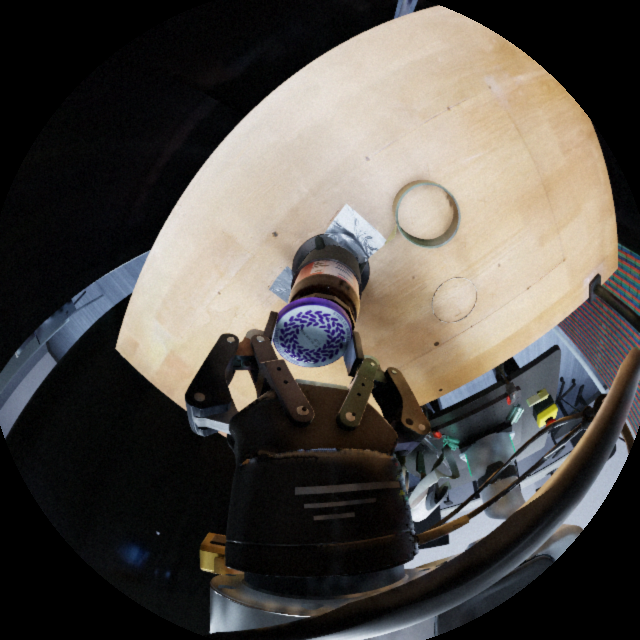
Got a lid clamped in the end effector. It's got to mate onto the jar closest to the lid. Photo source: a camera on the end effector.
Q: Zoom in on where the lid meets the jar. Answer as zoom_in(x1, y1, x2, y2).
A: zoom_in(230, 250, 400, 420)
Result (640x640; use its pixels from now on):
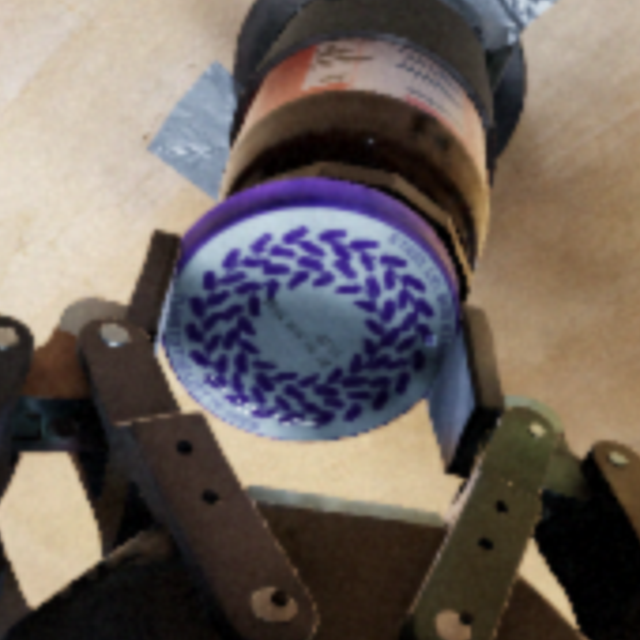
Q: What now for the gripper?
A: Tilt the lid's back end 8° to the left and 2° away from the viewer, pivoting on its leading end. Shift the lid 5.5 mm to the right and 1.0 mm toward the viewer. Then slide it straight on.
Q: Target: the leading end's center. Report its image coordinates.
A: (309, 310)
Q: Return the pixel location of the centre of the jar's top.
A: (338, 291)
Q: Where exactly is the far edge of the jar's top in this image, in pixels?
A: (317, 387)
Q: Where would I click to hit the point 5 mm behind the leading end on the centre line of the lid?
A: (309, 324)
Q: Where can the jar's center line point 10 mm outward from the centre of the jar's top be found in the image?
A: (333, 317)
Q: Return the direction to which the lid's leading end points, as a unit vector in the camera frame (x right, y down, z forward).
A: [-0.05, -0.54, 0.84]
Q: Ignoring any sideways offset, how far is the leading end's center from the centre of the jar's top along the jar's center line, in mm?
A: 8.0 mm
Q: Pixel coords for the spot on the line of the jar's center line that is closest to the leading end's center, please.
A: (334, 312)
